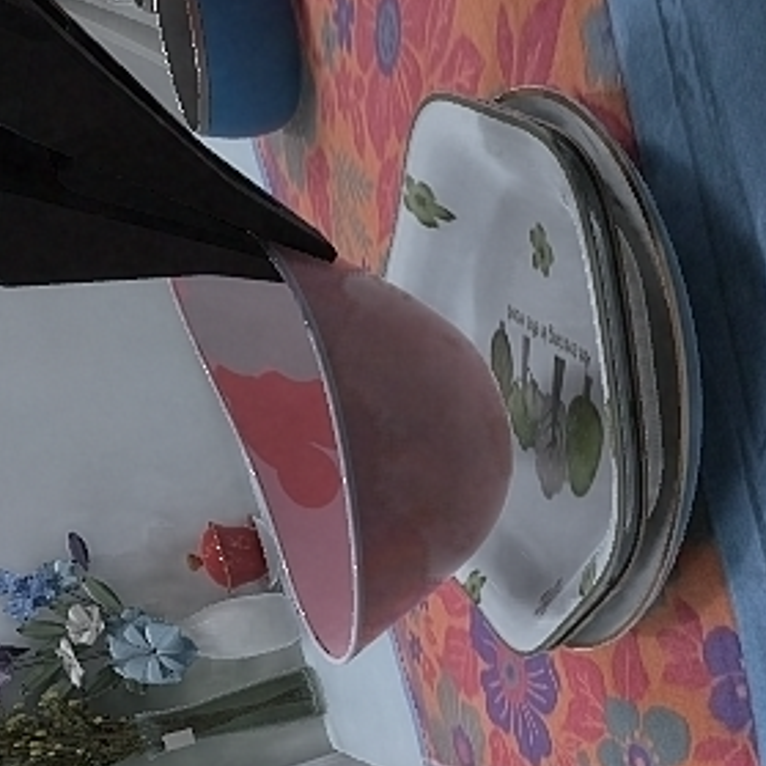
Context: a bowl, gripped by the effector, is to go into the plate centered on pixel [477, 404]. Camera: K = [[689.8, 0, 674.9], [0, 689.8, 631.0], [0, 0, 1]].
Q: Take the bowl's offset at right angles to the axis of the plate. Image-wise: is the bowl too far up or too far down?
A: Too far down

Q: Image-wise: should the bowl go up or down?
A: Up
